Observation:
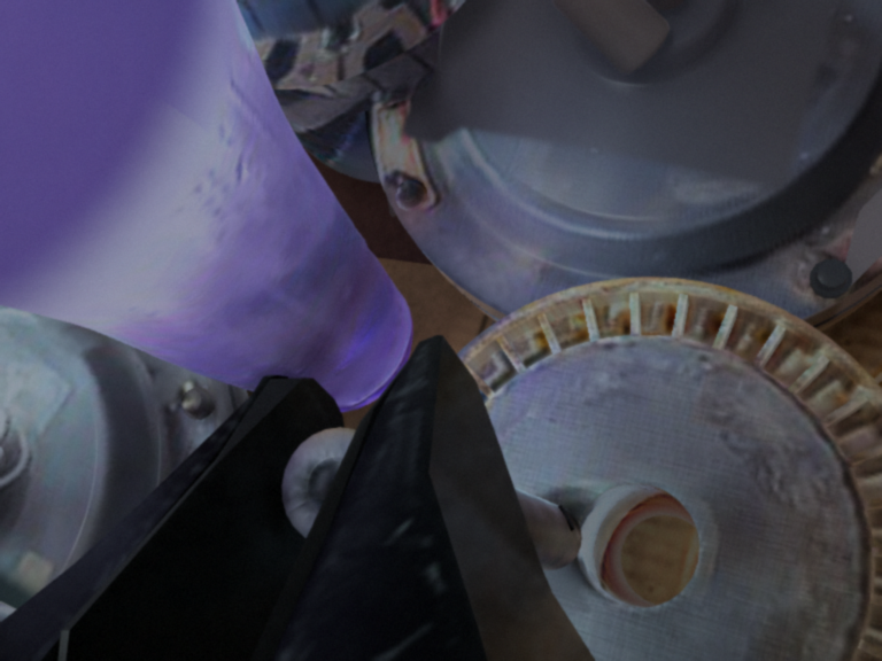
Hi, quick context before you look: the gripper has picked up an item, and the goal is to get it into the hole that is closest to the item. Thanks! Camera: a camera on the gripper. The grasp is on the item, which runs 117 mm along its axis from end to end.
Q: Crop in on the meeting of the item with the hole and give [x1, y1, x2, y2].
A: [360, 181, 840, 661]
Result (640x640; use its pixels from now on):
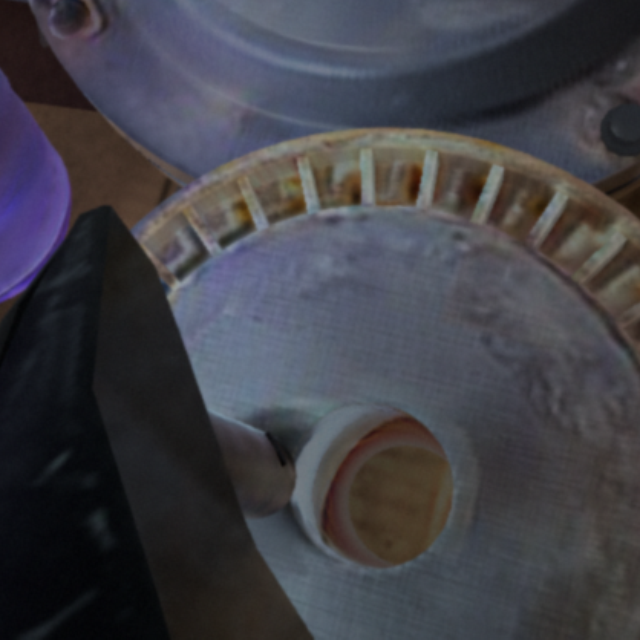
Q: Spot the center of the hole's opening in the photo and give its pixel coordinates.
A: (369,484)
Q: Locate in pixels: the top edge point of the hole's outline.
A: (364,402)
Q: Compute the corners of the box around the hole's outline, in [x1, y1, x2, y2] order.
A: [288, 402, 453, 568]
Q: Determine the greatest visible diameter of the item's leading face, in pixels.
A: 89 px
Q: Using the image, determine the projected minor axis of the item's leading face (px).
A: 85 px
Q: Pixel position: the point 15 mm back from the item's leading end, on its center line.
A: (235,470)
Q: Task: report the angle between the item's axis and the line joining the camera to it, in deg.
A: 11 degrees
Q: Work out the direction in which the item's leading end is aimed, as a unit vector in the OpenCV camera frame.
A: [0.29, 0.25, 0.92]
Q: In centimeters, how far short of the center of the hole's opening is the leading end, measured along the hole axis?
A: Can't tell exactly when looking along the axis: probably 0.50 to 2.80 cm. A side view would settle it.
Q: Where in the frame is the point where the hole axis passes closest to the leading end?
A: (359,479)
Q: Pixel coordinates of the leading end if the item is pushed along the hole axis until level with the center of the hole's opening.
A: (269,479)
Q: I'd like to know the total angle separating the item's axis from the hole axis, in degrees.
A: 1 degree
